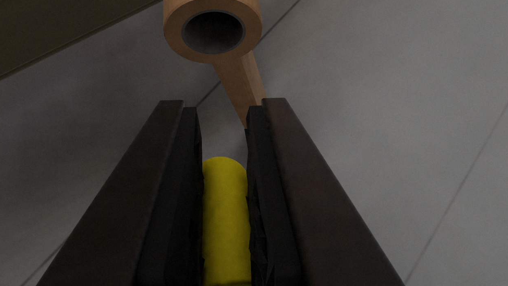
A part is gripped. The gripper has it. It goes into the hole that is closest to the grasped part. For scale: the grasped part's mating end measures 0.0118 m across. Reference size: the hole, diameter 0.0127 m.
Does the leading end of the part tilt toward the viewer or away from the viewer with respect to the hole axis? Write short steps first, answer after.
If it were straight, the part would be seen about 63° from end-on
It's seen about 60° from end-on
Its back end leans 63 - 60 = 3° toward the viewer, so its leading end points away from the viewer
Final answer: away

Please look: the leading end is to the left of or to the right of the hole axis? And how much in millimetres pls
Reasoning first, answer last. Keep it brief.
Leading end at [217, 160], hole at [213, 33]
Gap along the axis ≈ 30.9 mm
Pushed straight in, it lands at [209, 32]
Its miss has a component of 4.6 px to the left
Scale that way ≈ 4.66 px/mm
Offset = 4.6 / 4.66 = 1.0 mm
Final answer: 1.0 mm left

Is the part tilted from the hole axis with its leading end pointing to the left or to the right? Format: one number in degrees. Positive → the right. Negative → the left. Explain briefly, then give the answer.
Leading end at [217, 160]
20 mm back along its center line: [228, 268]
If it were straight, that would be at [225, 270]
The difference has a component of 3.2 px to the right
At about 6.2 px/mm, that's 3.2 / 6.2 = 0.5 mm
Its back end leans asin(0.5 / 20) = 1° that way, so its leading end points to the left
Final answer: -1

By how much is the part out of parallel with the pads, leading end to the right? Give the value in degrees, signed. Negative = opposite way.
-4

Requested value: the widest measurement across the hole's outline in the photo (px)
59

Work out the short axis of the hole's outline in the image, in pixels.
40

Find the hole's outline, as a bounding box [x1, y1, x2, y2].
[184, 11, 242, 52]

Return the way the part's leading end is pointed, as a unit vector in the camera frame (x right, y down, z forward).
[-0.12, -0.84, 0.53]

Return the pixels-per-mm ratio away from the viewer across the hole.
3.2

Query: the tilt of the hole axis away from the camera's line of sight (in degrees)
48
